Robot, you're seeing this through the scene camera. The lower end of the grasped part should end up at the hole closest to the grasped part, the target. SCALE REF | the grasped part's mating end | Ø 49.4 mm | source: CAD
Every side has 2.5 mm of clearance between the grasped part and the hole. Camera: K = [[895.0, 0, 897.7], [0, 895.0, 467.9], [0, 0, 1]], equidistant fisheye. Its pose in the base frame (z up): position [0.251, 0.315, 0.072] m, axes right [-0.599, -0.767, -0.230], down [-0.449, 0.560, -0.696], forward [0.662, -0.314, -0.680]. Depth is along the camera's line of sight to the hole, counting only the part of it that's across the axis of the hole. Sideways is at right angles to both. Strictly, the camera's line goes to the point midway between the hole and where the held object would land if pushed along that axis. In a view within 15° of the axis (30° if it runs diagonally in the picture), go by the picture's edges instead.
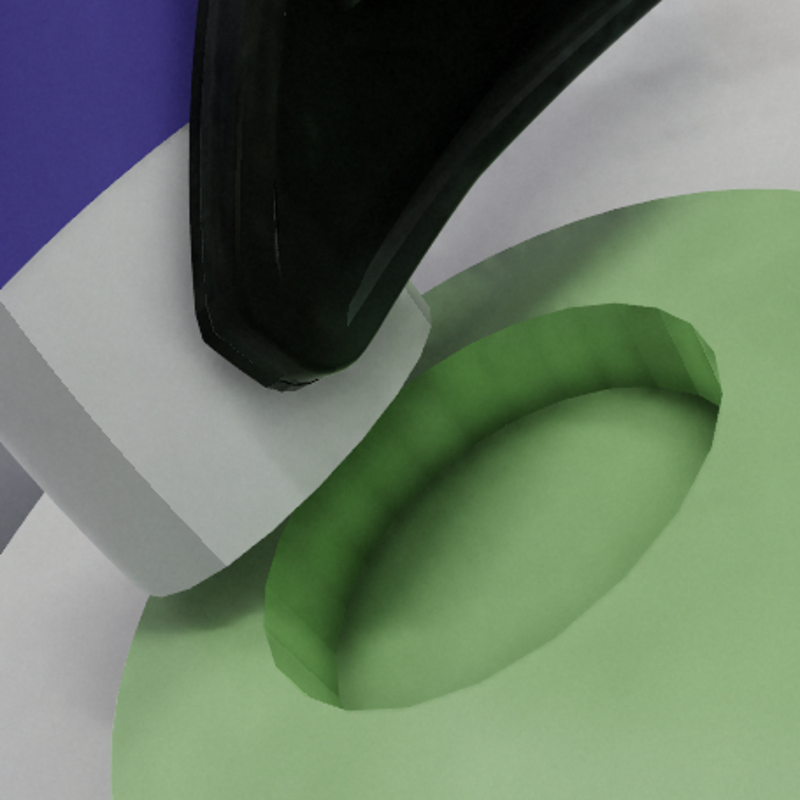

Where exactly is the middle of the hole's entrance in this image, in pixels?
x=469, y=473
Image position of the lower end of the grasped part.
x=271, y=432
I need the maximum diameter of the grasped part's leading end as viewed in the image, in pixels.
405
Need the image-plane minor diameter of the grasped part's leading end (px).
119
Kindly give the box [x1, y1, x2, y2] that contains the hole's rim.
[263, 302, 722, 710]
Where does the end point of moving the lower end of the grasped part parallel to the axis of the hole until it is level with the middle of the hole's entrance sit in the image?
x=299, y=468
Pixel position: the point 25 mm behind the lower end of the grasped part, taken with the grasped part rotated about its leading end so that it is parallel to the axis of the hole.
x=153, y=267
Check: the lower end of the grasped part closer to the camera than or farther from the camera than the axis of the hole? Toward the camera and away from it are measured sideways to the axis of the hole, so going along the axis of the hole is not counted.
Farther
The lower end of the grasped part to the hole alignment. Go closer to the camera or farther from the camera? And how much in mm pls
28.9 mm closer
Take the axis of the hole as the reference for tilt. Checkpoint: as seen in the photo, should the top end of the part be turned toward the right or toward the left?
right
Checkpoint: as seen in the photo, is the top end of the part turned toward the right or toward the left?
left
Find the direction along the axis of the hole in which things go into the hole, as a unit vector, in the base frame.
[0.00, 0.00, -1.00]
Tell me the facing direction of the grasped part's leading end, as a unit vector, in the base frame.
[-0.05, -0.05, -1.00]
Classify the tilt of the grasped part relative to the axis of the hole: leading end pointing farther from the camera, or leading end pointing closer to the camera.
Closer
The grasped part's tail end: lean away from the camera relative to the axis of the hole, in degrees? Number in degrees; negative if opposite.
4
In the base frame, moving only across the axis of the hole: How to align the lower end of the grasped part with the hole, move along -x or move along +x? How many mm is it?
25.7 mm -x
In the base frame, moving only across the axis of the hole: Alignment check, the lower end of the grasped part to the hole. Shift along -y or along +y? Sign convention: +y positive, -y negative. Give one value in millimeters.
-19.8
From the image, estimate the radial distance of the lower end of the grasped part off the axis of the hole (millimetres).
32.5
